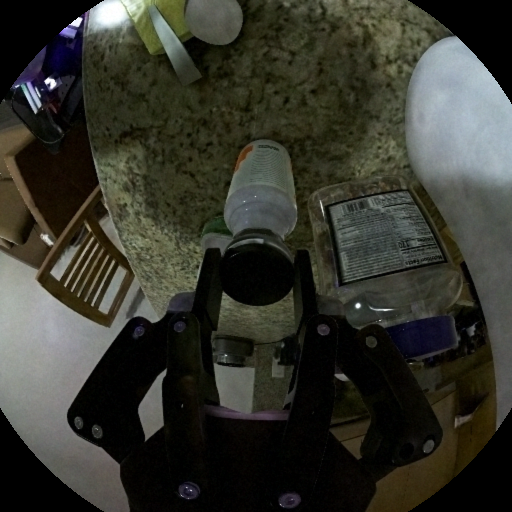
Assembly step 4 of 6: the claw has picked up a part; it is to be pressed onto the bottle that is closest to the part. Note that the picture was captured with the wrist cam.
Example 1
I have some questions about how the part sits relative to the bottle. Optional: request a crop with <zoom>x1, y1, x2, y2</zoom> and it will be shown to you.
<zoom>200, 220, 300, 320</zoom>
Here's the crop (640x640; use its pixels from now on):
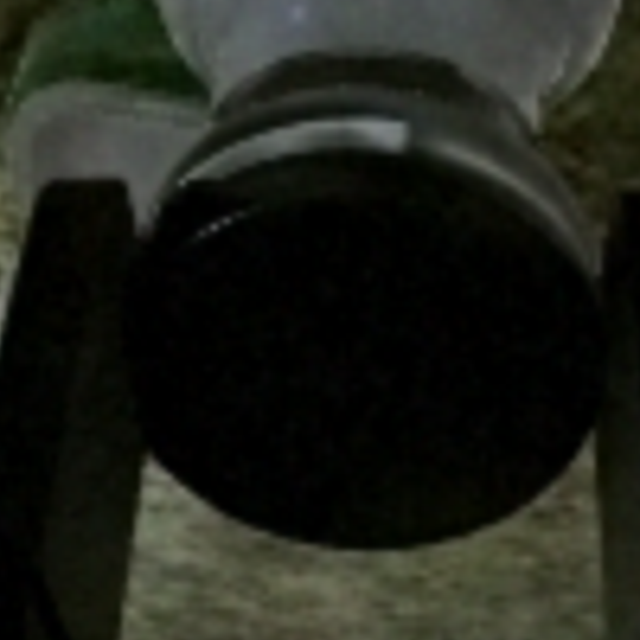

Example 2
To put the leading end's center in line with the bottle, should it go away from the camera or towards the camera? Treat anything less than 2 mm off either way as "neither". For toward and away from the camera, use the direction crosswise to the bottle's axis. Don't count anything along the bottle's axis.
neither

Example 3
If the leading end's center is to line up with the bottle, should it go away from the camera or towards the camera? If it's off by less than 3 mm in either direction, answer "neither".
neither

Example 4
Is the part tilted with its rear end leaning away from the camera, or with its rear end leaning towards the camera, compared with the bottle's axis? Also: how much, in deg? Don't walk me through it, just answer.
towards, 20 degrees

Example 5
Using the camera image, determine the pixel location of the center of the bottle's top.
(371, 161)

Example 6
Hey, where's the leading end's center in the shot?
(366, 285)

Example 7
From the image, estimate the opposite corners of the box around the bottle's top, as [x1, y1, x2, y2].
[204, 46, 540, 256]

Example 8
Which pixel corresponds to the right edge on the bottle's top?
(540, 175)

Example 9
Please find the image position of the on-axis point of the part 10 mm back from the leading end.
(359, 358)

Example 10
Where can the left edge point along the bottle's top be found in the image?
(203, 149)

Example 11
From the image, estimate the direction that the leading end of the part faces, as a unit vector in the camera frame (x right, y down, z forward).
[0.06, -0.56, 0.82]

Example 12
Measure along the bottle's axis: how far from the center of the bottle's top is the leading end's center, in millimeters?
14 mm

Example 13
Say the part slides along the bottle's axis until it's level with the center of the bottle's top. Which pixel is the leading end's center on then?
(375, 159)

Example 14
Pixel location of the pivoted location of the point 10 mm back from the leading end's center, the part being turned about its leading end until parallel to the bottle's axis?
(358, 385)

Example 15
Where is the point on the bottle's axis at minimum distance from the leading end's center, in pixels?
(362, 287)
